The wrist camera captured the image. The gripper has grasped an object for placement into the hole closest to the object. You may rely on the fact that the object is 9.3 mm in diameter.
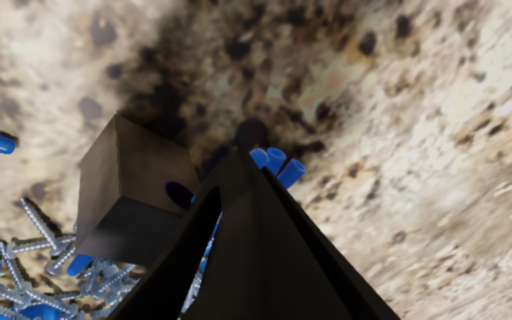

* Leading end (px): (202, 208)
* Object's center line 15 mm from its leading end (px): (234, 180)
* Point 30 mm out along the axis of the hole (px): (239, 130)
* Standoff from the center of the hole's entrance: 3.0 mm
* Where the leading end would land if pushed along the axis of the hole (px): (196, 214)
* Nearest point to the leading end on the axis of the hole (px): (187, 189)
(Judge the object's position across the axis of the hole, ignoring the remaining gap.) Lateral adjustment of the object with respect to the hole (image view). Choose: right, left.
Left
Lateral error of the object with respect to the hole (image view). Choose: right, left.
Right
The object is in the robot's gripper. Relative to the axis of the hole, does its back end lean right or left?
Right
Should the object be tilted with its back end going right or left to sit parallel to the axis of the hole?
Left
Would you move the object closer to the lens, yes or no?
No
